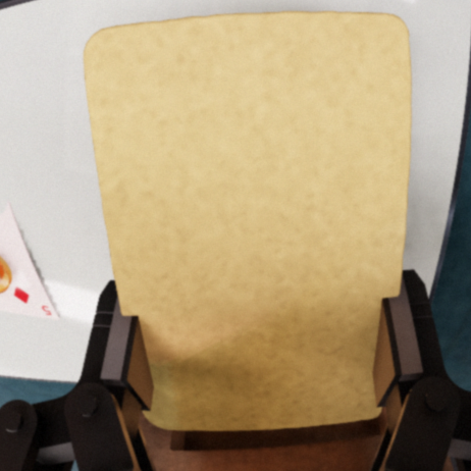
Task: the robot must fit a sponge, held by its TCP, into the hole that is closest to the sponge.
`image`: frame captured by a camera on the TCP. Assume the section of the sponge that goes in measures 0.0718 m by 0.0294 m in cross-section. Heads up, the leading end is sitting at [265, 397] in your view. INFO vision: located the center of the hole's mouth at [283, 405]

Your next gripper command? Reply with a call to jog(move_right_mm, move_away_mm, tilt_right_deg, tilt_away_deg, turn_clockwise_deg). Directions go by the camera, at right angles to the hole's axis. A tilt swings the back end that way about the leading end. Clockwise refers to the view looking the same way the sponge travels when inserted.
jog(5.8, 0.0, -1, -12, -1)
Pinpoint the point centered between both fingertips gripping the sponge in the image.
[261, 280]
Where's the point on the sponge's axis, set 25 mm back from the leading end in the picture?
[264, 336]
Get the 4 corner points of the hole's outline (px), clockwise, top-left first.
[176, 373], [381, 357], [401, 431], [169, 450]
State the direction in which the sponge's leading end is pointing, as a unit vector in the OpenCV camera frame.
[0.08, 0.92, 0.37]
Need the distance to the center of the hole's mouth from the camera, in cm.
15.1 cm
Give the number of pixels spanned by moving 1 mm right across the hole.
3.0
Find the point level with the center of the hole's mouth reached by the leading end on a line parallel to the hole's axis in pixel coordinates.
[266, 405]
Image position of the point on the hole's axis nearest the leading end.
[283, 396]
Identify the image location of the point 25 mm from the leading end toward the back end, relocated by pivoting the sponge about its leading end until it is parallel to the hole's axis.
[263, 349]
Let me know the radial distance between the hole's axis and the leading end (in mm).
5.8
